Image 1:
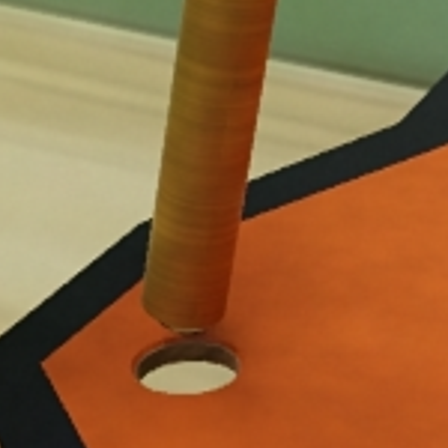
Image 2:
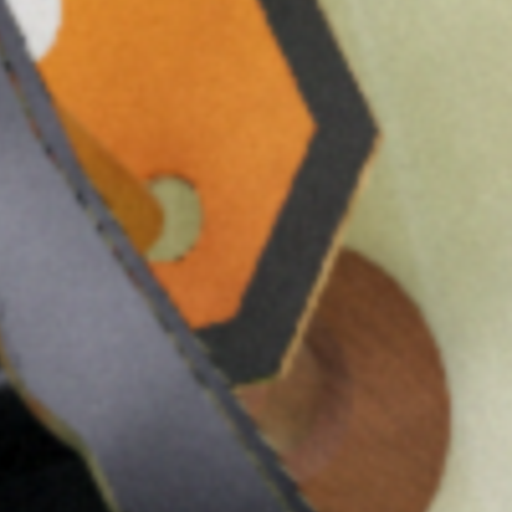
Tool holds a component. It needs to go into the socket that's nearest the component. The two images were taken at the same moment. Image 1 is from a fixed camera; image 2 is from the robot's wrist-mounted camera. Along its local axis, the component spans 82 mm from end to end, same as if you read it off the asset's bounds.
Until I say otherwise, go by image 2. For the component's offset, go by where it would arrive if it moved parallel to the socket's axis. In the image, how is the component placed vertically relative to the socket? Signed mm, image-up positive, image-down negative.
-2.3 mm

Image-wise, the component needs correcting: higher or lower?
Higher

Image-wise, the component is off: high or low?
Low

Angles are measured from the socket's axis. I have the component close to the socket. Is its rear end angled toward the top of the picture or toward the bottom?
Top

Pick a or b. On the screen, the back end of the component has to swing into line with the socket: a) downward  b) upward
a

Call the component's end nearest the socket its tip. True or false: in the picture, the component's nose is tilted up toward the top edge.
False

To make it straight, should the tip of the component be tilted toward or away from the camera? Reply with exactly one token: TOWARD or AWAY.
AWAY

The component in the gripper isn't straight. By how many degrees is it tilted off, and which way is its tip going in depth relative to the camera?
8°, tip toward the camera
